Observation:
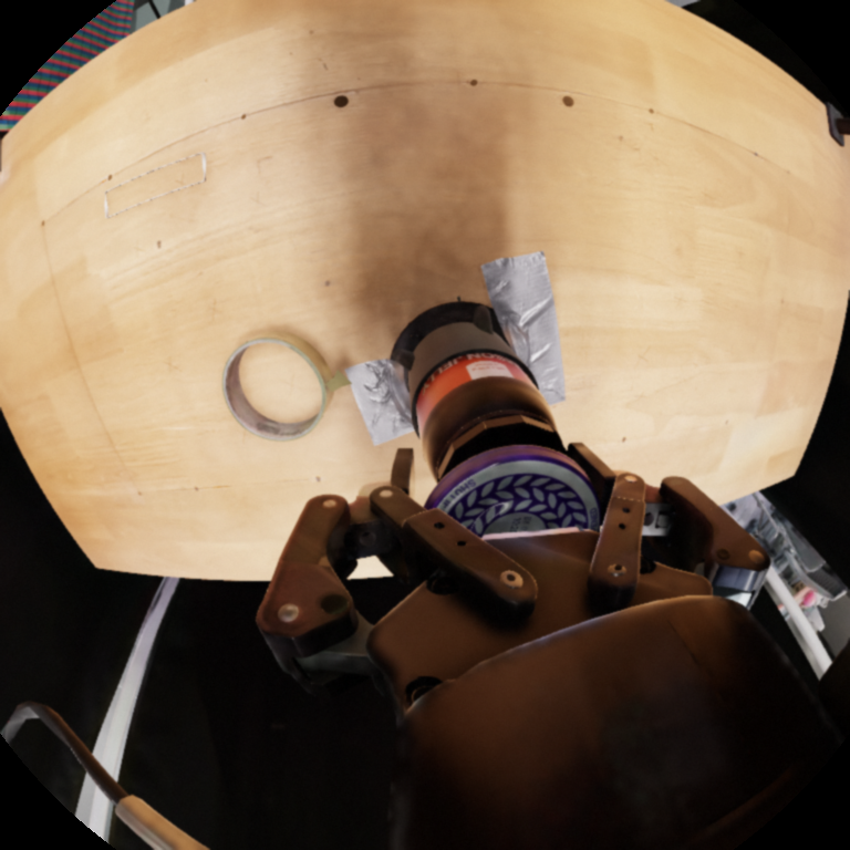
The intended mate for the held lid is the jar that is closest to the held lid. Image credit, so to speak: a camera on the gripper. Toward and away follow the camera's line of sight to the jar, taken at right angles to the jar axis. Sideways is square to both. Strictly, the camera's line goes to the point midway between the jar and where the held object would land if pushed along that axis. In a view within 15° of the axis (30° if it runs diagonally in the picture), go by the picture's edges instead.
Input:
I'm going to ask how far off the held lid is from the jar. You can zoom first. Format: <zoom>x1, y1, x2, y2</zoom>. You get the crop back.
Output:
<zoom>310, 340, 640, 670</zoom>
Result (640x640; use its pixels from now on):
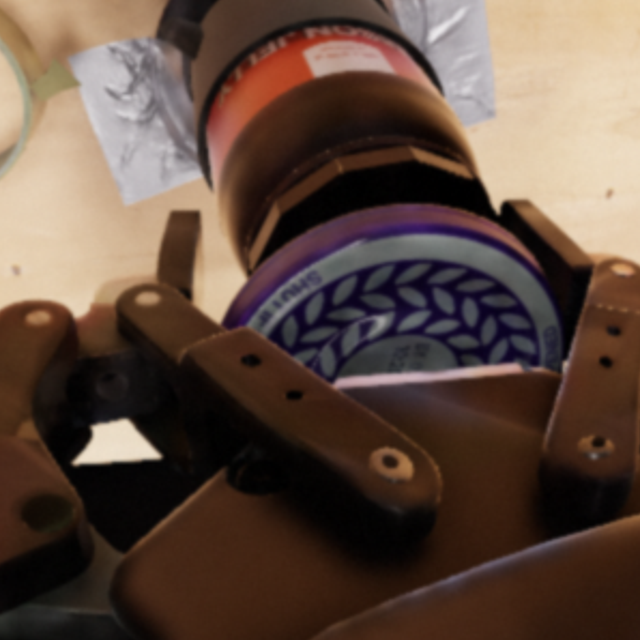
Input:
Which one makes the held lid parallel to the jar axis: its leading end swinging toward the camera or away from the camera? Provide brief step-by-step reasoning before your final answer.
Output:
Leading end at [390, 368]
10 mm back along its center line: [401, 400]
If it were straight, that would be at [403, 407]
The difference has a component of 6.6 px toward the camera
At about 3.39 px/mm, that's 6.6 / 3.39 = 1.9 mm
Its rear end leans asin(1.9 / 10) = 11° that way, so its leading end points away from the camera
Final answer: toward
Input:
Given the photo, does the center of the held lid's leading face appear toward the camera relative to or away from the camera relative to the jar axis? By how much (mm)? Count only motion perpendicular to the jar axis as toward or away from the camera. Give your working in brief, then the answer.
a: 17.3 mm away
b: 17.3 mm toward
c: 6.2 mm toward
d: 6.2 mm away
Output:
Leading end at [390, 368], jar at [383, 276]
Gap along the axis ≈ 31.8 mm
Pushed straight on, it lands at [353, 266]
Its miss has a component of 20.8 px toward the camera
Scale that way ≈ 3.33 px/mm
Offset = 20.8 / 3.33 = 6.2 mm
Final answer: c
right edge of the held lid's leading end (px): [552, 299]
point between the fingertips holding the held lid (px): [346, 229]
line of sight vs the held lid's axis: 38°
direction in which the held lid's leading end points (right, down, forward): [0.00, -0.33, 0.95]
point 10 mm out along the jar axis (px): [395, 305]
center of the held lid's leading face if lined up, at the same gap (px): [423, 377]
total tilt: 11°
